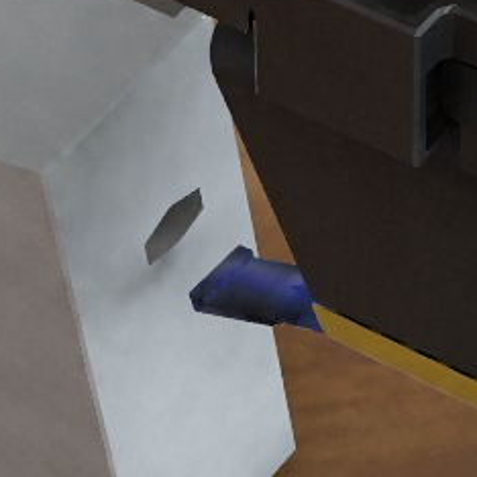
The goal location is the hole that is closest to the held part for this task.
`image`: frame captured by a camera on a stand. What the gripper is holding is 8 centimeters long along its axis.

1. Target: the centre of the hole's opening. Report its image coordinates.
(174, 224)
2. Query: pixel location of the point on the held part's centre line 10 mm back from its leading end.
(276, 291)
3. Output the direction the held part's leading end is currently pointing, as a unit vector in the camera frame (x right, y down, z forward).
[-0.74, -0.14, 0.66]
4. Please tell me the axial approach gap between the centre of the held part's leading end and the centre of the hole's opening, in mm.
9 mm
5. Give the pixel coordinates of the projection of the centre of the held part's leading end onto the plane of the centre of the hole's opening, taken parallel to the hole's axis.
(159, 258)
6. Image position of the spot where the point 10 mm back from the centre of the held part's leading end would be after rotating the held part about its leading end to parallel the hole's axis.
(279, 299)
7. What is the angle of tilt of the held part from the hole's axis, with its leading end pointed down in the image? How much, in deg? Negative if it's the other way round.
+5
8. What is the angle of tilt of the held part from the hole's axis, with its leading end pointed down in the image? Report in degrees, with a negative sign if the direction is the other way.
+5
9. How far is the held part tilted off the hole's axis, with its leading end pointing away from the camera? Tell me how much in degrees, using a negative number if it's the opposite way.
+7
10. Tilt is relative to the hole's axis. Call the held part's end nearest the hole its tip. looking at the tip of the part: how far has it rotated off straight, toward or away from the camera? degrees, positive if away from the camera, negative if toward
+7°
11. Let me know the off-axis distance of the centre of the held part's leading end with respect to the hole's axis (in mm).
5 mm
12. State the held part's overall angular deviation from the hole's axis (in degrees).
9 degrees
